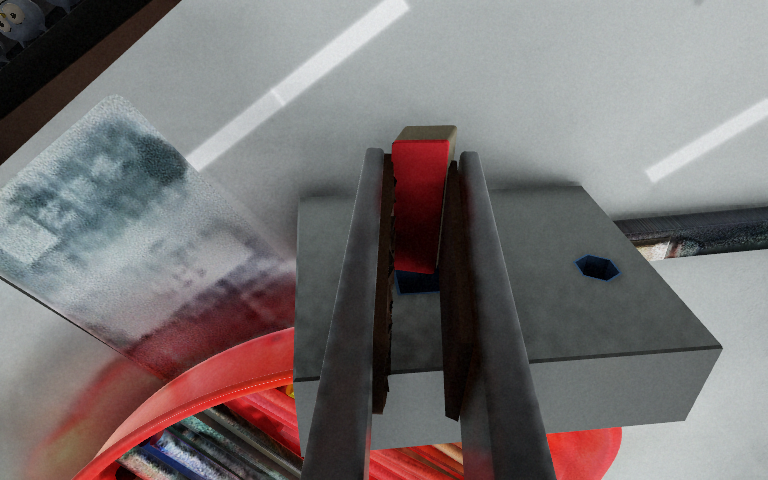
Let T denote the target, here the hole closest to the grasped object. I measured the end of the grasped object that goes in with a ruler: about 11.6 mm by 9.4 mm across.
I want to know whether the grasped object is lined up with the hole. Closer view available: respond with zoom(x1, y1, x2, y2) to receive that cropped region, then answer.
zoom(290, 50, 580, 340)
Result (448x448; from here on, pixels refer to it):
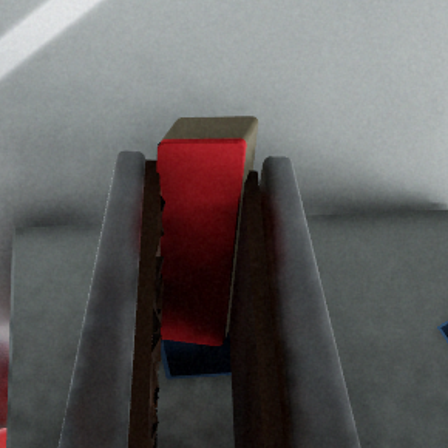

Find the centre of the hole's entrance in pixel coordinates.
(205, 351)

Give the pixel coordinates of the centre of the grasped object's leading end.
(194, 328)

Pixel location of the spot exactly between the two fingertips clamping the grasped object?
(198, 229)

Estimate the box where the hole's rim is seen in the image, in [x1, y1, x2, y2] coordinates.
[161, 329, 253, 376]

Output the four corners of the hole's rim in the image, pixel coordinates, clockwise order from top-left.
(161, 333), (238, 329), (253, 371), (170, 376)

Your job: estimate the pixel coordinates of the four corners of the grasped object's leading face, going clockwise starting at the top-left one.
(169, 305), (235, 318), (222, 352), (152, 338)

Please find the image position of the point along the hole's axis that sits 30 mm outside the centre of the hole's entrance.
(218, 192)

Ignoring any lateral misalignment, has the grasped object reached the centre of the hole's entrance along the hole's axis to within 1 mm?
no

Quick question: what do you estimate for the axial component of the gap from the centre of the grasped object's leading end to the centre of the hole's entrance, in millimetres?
9 mm

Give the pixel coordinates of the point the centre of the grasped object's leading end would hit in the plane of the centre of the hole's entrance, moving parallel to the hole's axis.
(191, 370)

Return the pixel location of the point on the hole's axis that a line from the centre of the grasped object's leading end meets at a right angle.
(209, 310)

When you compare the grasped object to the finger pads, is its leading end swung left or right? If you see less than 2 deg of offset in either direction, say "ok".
ok

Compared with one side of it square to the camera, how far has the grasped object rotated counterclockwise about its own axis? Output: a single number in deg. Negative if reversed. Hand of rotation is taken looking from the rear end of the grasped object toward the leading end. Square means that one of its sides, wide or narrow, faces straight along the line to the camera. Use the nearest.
-13

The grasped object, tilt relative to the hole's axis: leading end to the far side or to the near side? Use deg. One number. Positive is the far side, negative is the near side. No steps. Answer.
-1

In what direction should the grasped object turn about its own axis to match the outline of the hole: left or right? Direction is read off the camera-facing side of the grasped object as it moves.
right

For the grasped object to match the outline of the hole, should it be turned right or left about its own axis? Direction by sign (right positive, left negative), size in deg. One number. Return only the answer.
24

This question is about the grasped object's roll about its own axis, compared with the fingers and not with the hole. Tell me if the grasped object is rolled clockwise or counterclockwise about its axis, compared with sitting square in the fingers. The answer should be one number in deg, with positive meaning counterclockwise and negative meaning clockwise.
-16

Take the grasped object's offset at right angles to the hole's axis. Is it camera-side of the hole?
Yes.

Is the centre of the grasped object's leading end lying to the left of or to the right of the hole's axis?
left

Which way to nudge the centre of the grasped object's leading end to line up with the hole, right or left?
right
